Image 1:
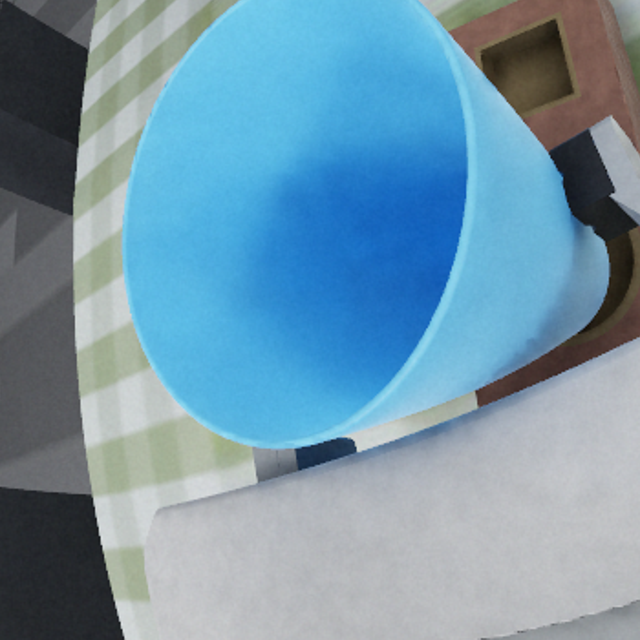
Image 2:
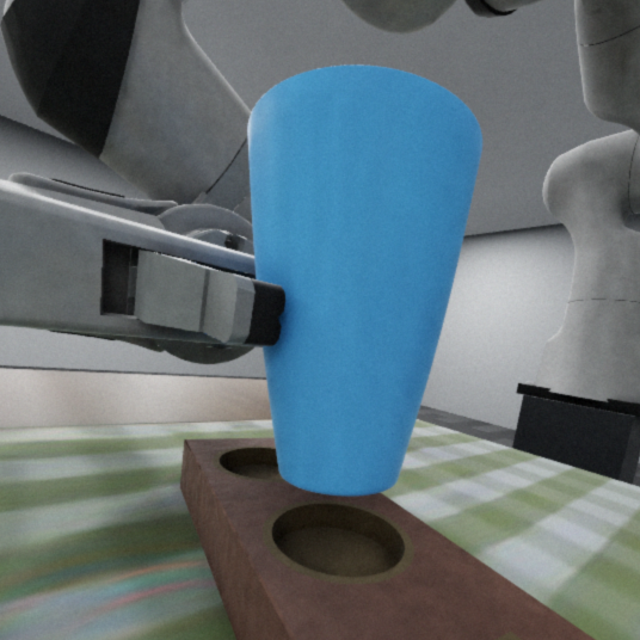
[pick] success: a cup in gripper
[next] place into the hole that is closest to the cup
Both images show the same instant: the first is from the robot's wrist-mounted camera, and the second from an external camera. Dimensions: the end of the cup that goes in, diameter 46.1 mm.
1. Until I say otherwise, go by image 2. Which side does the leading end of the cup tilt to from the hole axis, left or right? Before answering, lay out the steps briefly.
Leading end at (338, 475)
50 mm back along its center line: (349, 337)
If it were straight, that would be at (358, 337)
The difference has a component of 9.4 px left
At about 2.88 px/mm, that's 9.4 / 2.88 = 3.3 mm
Its back end leans asin(3.3 / 50) = 4° that way, so its leading end points right
=> right
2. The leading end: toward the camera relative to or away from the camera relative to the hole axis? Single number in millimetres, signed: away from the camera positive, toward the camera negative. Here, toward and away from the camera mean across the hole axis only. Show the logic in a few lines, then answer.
Image 2: leading end at (338, 475), hole at (338, 533)
Image 1: leading end at (540, 272), hole at (563, 264)
Let g be the gap along the axis, d the offset away from image 2's camera, and s the offset to the right in image 2
s ≈ -3.2 mm
In image 2 it looks 19.3 mm out along the axis: 0.88 g + 0.48 d + 0.01 s = 19.3
In image 1 it looks 4.9 mm across the axis (down is positive): 1.0 d + 0.03 s = 4.9
Solving: g = 19.2 mm, d = 5.0 mm
=> 5.0
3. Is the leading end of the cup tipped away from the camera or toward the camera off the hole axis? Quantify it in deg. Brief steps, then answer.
If it were straight, the cup would be seen about 69° from end-on
It's seen about 72° from end-on
Its back end leans 72 - 69 = 3° away from the camera, so its leading end points toward the camera
=> toward, 3°
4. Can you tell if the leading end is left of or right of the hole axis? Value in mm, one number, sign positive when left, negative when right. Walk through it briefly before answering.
Leading end at (338, 475), hole at (338, 533)
Gap along the axis ≈ 19.3 mm
Pushed straight in, it lands at (331, 525)
Its miss has a component of 8.9 px left
Scale that way ≈ 2.76 px/mm
Offset = 8.9 / 2.76 = 3.2 mm
=> 3.2
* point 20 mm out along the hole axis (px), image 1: (536, 252)
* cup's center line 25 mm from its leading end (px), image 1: (502, 263)
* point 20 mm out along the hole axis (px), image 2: (346, 480)
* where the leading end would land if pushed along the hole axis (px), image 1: (566, 281)
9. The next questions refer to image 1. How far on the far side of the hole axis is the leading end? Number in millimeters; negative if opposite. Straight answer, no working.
-3.3
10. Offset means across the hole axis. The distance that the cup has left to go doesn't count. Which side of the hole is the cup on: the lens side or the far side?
the lens side
